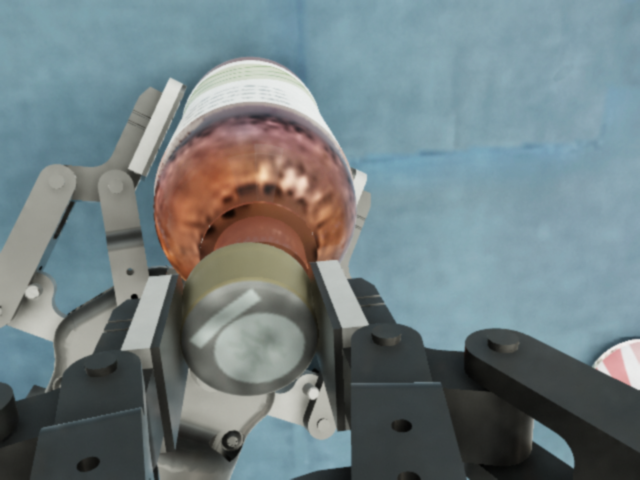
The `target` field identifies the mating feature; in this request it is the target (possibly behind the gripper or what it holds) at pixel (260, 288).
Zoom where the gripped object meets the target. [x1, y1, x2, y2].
[160, 180, 370, 390]
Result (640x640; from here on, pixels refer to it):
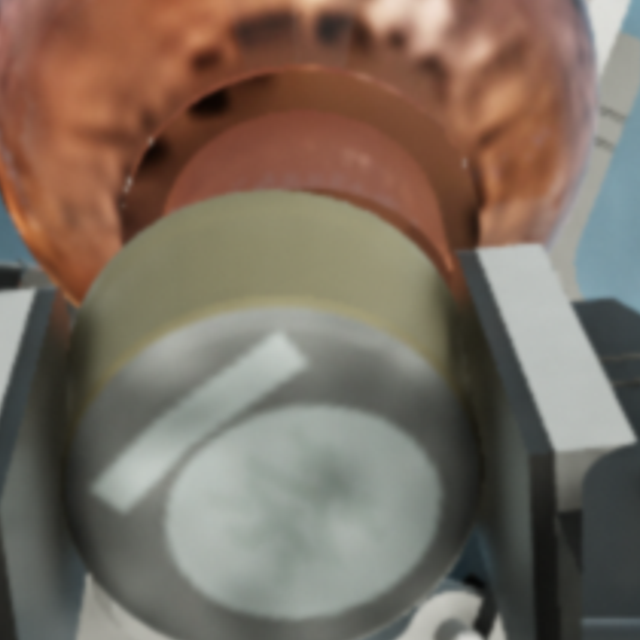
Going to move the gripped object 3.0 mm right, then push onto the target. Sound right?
Yes. It's already straight, so go ahead.
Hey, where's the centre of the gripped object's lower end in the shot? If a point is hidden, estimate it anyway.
(269, 369)
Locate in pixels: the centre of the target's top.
(307, 329)
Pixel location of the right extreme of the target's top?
(462, 324)
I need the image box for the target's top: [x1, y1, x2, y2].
[150, 188, 462, 461]
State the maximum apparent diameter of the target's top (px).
313
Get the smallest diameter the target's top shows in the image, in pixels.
272
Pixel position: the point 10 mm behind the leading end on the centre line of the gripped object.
(272, 436)
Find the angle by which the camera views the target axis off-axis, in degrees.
28.5
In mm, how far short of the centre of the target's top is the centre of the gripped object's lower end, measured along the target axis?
5.9 mm
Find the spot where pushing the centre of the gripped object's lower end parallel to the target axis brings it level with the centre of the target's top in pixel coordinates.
(269, 333)
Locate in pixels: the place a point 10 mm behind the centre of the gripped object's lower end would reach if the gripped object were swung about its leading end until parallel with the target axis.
(270, 438)
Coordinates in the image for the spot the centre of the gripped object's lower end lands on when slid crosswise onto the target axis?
(309, 365)
